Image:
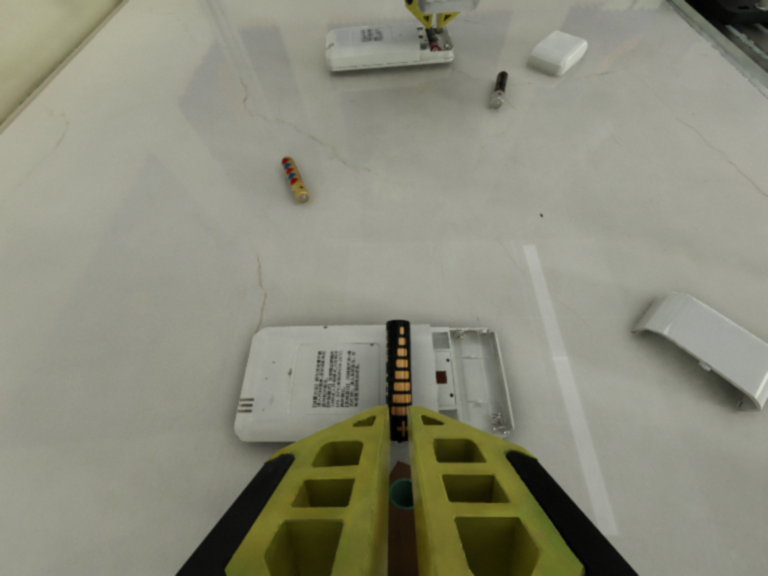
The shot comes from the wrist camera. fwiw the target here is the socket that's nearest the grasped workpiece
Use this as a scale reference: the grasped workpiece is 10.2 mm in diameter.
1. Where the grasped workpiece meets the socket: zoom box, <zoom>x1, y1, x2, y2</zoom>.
<zoom>300, 310, 510, 520</zoom>
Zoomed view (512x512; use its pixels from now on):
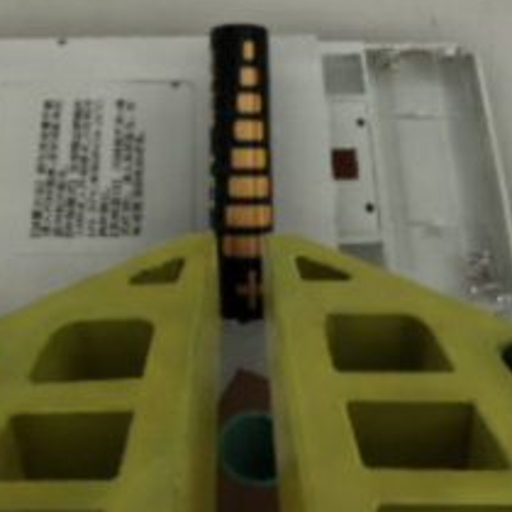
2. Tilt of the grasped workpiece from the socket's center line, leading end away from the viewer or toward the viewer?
toward
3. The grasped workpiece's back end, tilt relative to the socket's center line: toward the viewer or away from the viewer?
away
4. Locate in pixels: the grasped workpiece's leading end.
(242, 322)
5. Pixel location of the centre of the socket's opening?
(258, 446)
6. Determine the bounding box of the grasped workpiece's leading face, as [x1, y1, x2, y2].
[209, 314, 275, 331]
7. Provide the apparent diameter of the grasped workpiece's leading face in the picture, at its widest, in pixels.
66
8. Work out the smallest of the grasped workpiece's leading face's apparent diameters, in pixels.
17
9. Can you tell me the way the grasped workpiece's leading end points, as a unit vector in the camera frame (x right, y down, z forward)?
[-0.01, 0.95, -0.31]
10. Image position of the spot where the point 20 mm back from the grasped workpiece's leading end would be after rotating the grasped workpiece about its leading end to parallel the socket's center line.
(240, 195)
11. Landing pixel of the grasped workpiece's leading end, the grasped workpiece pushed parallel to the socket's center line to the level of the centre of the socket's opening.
(244, 446)
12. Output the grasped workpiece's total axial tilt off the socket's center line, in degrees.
24
